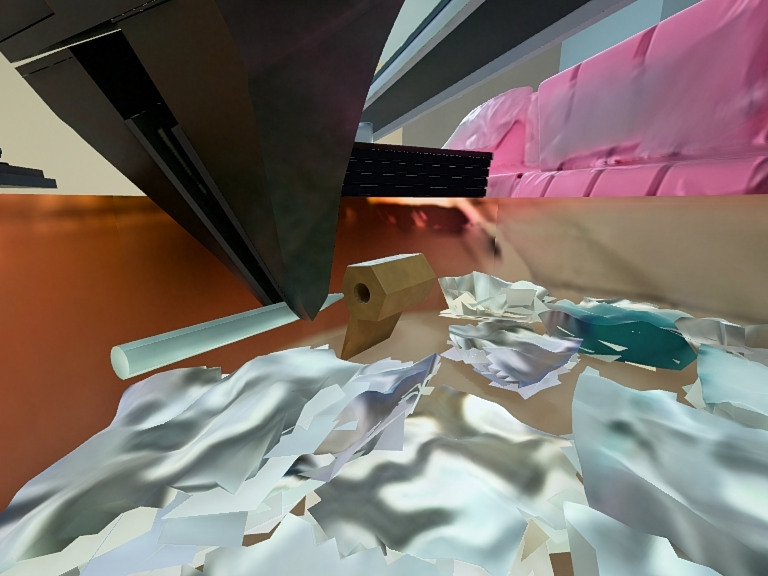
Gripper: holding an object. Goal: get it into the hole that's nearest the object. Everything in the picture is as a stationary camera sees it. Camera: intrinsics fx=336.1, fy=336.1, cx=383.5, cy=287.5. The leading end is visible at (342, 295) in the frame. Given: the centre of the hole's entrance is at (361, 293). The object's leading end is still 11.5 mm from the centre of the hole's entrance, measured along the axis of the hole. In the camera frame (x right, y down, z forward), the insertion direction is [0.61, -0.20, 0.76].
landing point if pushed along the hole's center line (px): (361, 289)
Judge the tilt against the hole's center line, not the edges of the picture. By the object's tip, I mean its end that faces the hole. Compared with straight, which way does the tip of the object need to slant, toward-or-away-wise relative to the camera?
Toward the camera
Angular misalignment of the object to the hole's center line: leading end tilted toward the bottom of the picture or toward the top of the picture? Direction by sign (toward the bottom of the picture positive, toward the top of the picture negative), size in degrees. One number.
0.0
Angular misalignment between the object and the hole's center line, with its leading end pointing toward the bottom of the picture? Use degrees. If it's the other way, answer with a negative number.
0.0
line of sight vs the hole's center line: 44.1°
